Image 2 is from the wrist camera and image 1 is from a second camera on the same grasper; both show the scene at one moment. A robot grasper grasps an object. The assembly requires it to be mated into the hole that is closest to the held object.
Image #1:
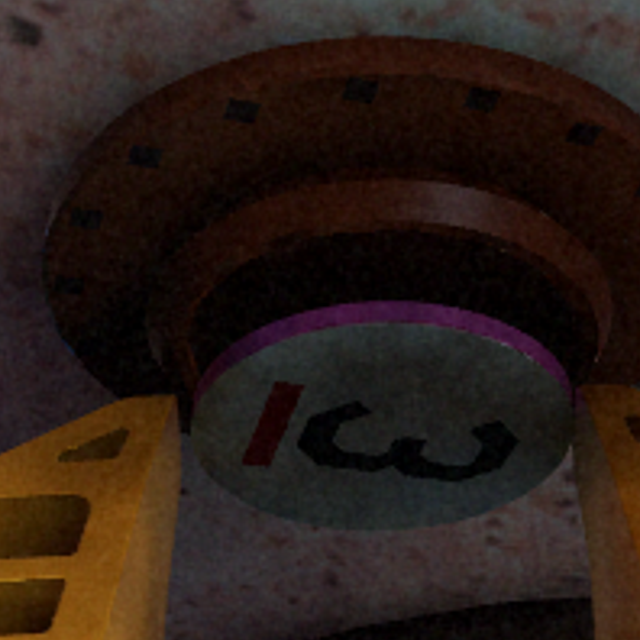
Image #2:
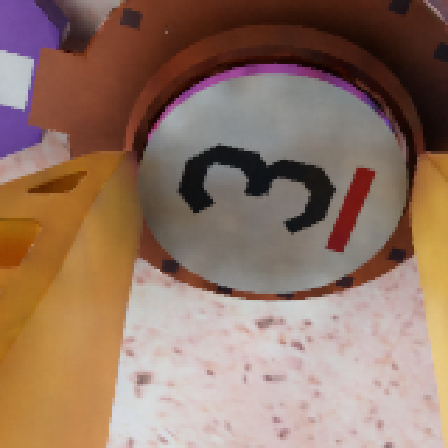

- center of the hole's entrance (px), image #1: [383, 357]

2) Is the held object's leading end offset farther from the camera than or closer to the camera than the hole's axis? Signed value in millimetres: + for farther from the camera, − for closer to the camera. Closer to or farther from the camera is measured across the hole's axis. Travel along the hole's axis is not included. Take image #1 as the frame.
3

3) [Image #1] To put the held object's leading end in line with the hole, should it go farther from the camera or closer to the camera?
closer
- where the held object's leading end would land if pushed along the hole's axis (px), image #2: [274, 159]
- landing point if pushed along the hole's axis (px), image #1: [384, 372]

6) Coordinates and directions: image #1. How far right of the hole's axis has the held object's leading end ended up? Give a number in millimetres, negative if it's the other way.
0
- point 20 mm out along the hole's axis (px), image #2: [272, 267]
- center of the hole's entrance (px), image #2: [274, 173]
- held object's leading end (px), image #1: [385, 411]
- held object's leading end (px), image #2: [273, 178]

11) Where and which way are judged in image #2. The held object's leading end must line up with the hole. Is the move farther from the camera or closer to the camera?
farther
